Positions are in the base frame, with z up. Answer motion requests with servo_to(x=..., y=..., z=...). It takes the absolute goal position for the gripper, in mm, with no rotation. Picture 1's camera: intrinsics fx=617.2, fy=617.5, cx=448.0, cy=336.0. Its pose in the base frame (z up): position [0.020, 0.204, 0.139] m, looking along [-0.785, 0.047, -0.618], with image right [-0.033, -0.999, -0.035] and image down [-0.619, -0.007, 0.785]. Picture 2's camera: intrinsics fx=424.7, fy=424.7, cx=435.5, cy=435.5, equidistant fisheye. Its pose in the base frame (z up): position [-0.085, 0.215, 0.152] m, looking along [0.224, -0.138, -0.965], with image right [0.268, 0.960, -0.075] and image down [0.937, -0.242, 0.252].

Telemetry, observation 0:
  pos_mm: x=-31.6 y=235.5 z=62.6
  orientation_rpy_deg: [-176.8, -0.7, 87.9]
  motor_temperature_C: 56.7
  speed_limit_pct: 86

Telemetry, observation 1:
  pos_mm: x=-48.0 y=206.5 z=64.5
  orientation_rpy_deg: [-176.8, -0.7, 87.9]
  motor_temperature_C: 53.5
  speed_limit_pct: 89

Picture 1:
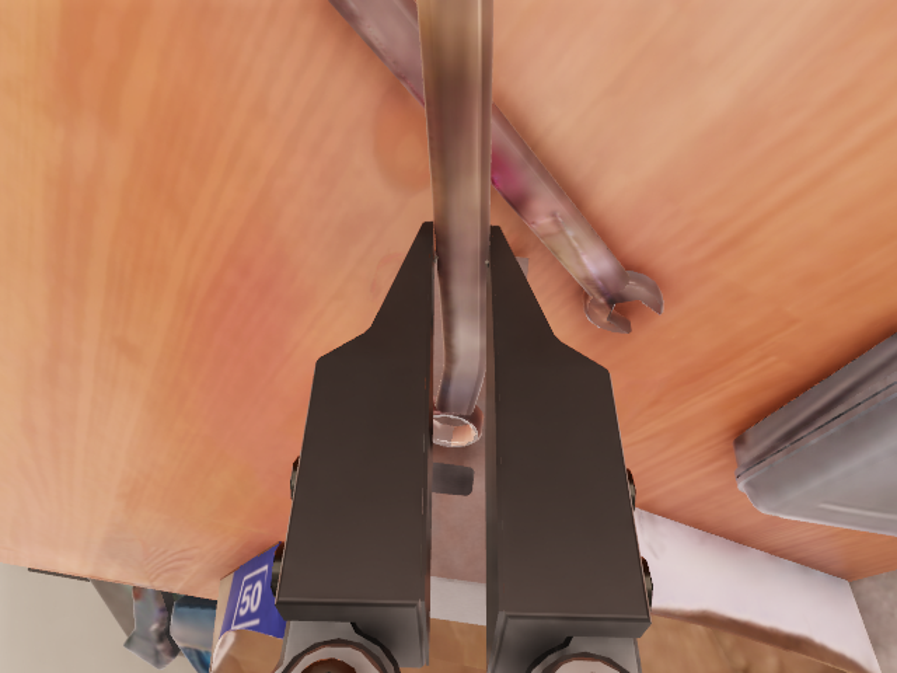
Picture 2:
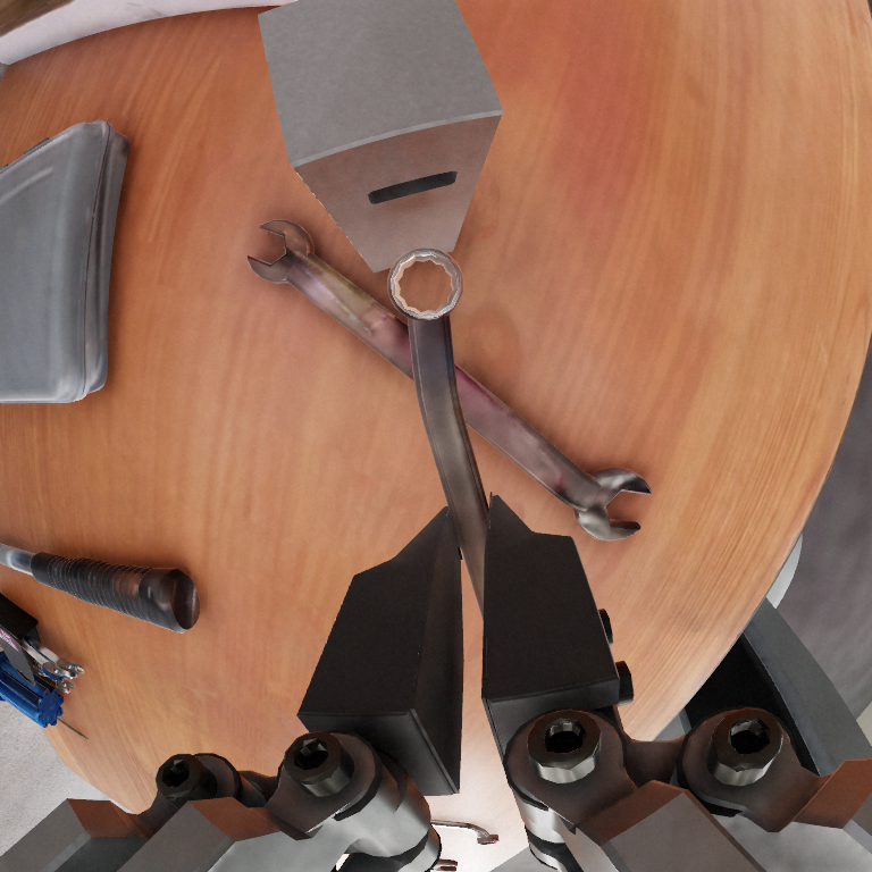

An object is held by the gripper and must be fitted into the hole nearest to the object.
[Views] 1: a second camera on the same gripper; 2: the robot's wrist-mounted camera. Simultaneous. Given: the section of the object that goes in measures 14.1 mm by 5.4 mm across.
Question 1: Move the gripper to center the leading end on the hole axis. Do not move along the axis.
servo_to(x=-48.0, y=209.5, z=68.8)
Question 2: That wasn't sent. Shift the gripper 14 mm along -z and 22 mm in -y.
servo_to(x=-48.0, y=184.5, z=50.5)
